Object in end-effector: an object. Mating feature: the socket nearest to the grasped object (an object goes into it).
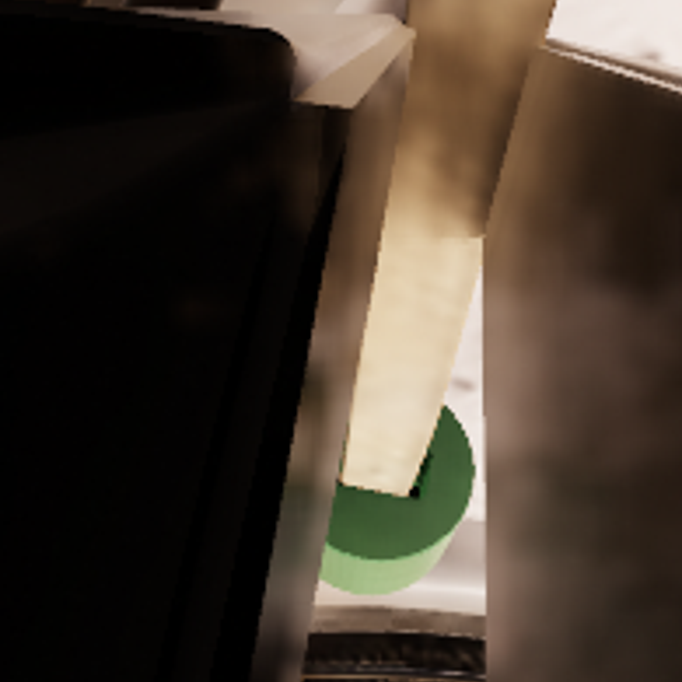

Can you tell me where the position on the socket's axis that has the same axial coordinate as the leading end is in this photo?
(382, 457)

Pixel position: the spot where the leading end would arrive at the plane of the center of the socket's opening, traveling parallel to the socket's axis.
(374, 488)

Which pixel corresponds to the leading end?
(376, 479)

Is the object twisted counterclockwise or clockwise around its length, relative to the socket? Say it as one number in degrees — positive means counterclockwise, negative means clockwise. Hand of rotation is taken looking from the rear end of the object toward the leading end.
-1.6

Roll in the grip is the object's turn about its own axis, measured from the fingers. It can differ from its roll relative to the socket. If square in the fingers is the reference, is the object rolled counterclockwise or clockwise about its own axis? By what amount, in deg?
5.7 degrees clockwise

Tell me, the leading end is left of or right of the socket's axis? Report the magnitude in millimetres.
0 mm

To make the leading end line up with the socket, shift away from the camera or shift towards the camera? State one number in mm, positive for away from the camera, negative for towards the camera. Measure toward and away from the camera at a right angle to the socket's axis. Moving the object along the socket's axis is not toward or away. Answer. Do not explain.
3

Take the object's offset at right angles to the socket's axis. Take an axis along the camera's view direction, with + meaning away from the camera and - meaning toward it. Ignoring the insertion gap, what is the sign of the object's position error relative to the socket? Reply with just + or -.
-

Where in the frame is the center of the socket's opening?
(380, 467)

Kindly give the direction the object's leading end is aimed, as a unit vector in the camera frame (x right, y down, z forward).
[-0.12, 0.60, 0.79]

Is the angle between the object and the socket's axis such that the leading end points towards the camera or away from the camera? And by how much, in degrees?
12.3 degrees towards

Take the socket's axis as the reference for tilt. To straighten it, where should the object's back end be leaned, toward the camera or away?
It should be leaned toward the camera.

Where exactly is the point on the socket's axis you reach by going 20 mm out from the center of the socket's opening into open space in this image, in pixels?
(392, 411)

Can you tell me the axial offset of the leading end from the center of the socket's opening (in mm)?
4

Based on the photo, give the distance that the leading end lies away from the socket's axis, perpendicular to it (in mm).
3
